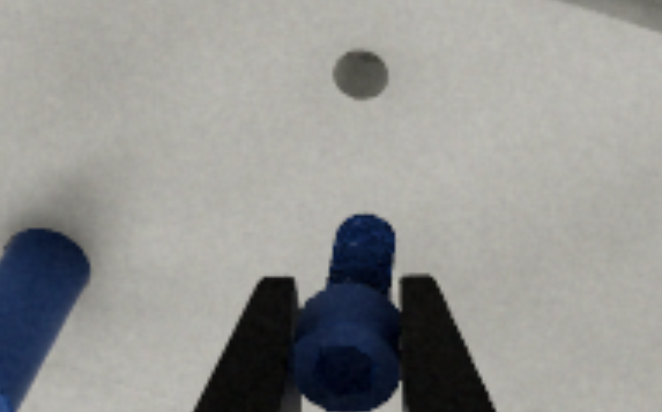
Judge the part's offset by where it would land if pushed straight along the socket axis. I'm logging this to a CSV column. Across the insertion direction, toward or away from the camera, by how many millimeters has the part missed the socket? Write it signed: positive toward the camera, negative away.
-5.2
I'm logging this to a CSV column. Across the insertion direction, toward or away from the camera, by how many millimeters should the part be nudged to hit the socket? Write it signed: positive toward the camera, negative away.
5.2
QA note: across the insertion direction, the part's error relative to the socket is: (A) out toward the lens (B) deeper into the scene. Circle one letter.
B
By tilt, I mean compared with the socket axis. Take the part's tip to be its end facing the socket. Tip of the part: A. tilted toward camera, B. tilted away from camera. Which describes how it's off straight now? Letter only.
B
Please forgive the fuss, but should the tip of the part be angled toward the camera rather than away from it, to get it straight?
Yes
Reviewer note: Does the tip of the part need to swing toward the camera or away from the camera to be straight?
The tip needs to swing 5° toward the camera.
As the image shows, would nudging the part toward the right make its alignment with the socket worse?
Yes
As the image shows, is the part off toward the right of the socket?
Yes
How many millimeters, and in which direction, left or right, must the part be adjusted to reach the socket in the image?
5.6 mm, left
